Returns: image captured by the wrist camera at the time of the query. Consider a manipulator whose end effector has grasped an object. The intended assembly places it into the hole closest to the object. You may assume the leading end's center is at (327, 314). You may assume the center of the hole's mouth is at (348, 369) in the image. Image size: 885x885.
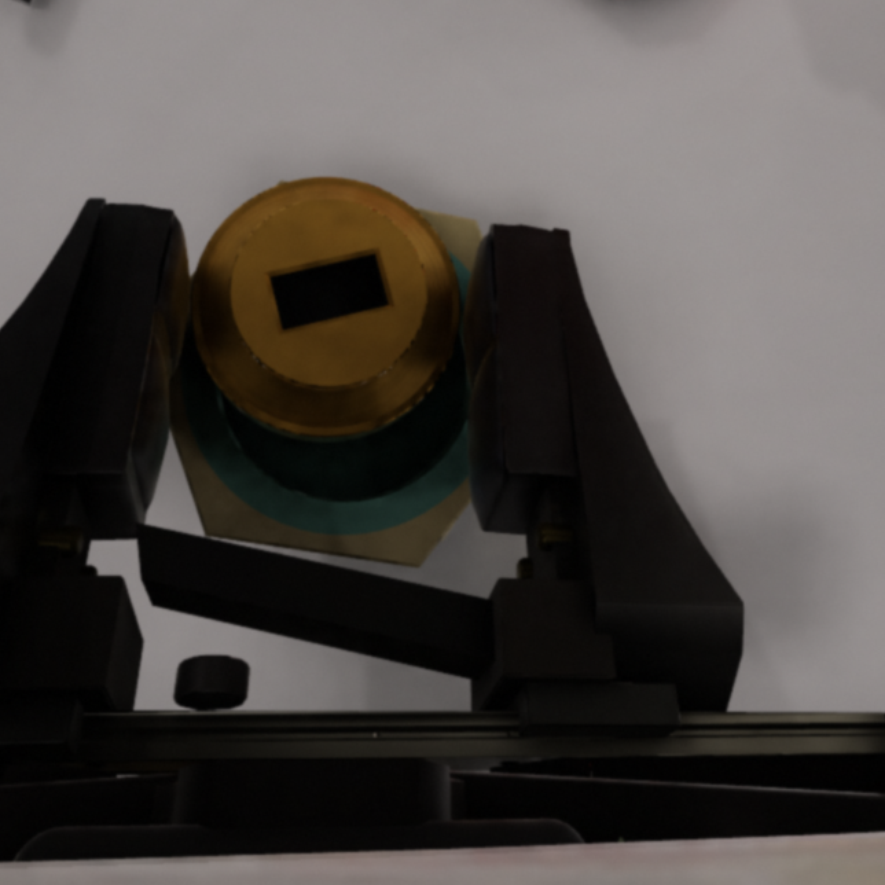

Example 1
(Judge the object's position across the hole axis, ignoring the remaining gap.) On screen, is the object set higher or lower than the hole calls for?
higher
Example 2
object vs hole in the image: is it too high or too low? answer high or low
high
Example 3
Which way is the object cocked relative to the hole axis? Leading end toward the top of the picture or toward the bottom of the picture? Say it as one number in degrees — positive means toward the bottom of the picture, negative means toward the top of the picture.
4
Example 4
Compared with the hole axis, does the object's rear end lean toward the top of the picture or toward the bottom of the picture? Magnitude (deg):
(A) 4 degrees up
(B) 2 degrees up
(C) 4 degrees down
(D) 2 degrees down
A
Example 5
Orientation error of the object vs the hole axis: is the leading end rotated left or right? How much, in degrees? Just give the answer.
0 degrees
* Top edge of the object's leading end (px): (331, 195)
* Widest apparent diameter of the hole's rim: 262 px
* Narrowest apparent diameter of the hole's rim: 258 px
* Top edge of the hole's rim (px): (351, 242)
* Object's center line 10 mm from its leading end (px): (329, 300)
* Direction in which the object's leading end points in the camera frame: [-0.16, 0.25, 0.96]
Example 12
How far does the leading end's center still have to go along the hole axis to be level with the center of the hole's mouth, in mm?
Hard to tell from nearly end-on: roughly 0 to 5 mm. A look from the side would help.
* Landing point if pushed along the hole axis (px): (327, 316)
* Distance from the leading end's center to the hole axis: 9.8 mm
